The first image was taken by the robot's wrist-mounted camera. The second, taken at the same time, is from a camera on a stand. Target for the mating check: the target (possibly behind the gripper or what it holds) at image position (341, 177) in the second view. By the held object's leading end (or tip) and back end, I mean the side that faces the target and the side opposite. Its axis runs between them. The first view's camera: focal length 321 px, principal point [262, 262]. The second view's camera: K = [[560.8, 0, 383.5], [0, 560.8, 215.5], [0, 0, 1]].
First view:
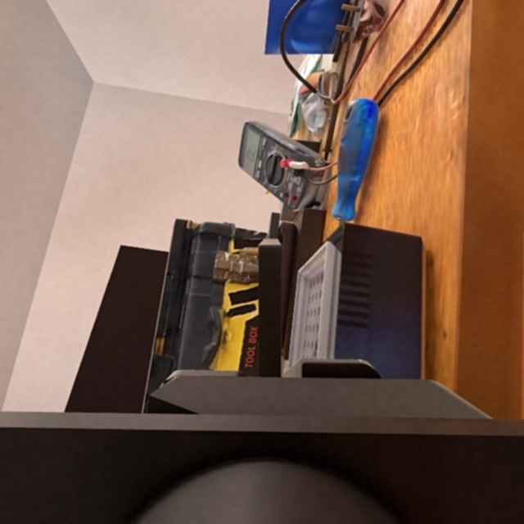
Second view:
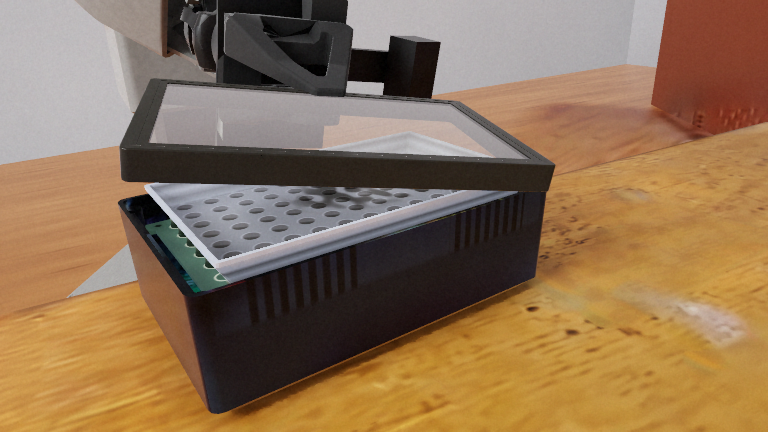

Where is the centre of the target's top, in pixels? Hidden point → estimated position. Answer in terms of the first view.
[299, 361]
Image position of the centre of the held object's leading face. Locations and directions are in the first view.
[279, 359]
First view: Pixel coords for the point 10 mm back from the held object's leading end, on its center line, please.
[261, 358]
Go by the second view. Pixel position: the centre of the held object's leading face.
[333, 143]
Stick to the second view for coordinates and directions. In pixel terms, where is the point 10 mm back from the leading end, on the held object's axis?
[336, 117]
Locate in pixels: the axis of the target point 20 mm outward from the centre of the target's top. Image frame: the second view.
[338, 127]
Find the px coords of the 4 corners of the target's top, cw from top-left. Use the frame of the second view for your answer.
[142, 185], [410, 130], [537, 170], [213, 265]
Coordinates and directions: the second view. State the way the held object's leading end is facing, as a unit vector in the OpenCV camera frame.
[-0.13, 0.90, 0.40]
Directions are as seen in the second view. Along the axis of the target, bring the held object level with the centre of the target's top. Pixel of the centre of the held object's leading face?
[336, 175]
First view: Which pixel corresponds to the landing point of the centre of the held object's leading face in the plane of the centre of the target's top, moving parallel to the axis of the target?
[301, 361]
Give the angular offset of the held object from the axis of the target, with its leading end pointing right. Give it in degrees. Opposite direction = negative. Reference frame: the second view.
-9
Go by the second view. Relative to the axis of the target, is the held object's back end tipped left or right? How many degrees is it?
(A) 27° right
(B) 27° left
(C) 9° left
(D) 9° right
D
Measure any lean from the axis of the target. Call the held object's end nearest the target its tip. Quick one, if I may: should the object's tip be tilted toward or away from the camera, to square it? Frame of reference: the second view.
Toward
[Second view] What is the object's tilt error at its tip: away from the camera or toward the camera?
The tip is off by 2° away from the camera.
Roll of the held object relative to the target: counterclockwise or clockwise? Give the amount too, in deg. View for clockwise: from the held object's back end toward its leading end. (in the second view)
clockwise, 19°
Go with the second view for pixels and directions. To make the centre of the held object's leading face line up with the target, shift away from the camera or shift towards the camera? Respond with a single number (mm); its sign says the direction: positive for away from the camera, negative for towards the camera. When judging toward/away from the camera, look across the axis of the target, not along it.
-3.0
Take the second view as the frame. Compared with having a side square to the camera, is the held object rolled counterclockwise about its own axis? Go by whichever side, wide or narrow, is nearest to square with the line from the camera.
yes
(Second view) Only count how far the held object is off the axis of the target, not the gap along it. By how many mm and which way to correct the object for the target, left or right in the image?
1.9 mm right
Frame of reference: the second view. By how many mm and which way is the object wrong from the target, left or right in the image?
1.9 mm left
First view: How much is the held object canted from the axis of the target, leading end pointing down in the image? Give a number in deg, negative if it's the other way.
-7
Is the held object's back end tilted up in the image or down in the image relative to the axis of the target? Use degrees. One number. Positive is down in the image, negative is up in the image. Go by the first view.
7
